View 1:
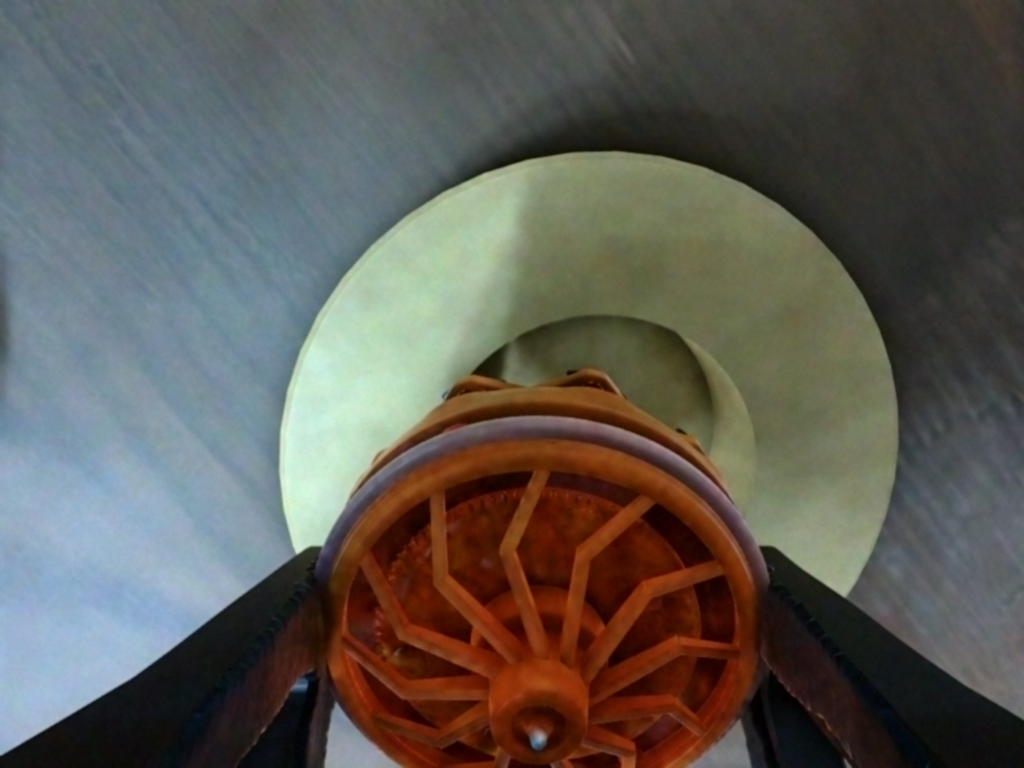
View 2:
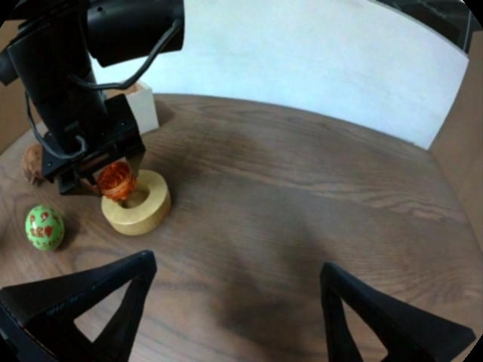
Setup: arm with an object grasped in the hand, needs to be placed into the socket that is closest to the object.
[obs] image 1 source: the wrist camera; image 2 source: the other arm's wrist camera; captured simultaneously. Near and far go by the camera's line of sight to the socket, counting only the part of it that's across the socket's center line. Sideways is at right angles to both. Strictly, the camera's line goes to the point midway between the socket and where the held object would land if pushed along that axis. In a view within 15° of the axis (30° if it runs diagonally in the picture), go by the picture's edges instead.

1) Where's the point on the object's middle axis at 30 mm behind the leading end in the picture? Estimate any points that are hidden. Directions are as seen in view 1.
(538, 687)
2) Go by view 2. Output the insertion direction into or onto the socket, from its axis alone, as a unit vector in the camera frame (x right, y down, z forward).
[-0.05, 0.72, 0.70]
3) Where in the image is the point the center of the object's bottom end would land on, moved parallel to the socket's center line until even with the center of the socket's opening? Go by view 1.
(528, 478)
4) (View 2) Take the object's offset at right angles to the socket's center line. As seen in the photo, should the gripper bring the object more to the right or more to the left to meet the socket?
It should bring it more to the right.
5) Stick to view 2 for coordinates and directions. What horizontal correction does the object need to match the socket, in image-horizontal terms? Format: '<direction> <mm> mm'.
right 11.0 mm
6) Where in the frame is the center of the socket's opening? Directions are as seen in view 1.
(595, 476)
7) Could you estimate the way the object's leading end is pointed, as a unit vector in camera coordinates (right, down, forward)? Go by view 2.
[-0.03, 0.62, 0.78]
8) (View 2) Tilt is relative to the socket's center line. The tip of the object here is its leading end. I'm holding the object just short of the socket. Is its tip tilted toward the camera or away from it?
Away from the camera.
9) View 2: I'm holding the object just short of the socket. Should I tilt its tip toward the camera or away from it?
Toward the camera.
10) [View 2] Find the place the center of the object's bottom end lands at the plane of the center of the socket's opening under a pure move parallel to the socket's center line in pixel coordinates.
(125, 196)
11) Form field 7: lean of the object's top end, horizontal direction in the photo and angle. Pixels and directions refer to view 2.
Left, 6°
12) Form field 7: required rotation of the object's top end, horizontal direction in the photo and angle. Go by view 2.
Right, 6°
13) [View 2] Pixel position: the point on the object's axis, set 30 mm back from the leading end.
(111, 172)
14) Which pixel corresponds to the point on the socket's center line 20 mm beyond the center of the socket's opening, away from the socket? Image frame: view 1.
(618, 529)
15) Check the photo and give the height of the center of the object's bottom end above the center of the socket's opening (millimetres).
20.2 mm
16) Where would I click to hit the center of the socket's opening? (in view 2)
(132, 193)
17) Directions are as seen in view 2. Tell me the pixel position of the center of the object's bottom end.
(120, 186)
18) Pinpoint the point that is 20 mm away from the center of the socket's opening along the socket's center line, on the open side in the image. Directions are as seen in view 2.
(128, 183)
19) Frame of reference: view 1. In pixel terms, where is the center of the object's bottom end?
(539, 532)
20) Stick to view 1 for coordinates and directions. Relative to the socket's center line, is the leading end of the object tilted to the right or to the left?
Right
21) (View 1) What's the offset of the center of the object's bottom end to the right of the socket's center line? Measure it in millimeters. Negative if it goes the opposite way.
-10.6
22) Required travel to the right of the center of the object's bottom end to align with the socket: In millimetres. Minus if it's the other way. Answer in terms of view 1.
+10.6
